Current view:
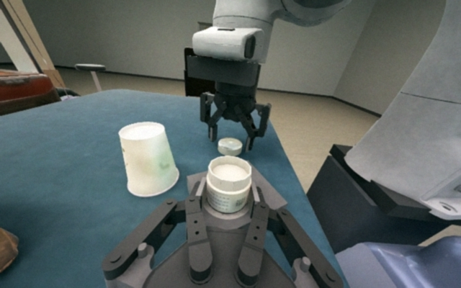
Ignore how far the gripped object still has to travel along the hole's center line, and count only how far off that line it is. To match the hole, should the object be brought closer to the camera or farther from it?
Farther

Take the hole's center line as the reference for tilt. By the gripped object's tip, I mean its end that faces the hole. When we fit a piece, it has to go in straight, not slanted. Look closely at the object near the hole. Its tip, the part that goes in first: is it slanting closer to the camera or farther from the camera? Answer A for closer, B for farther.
A
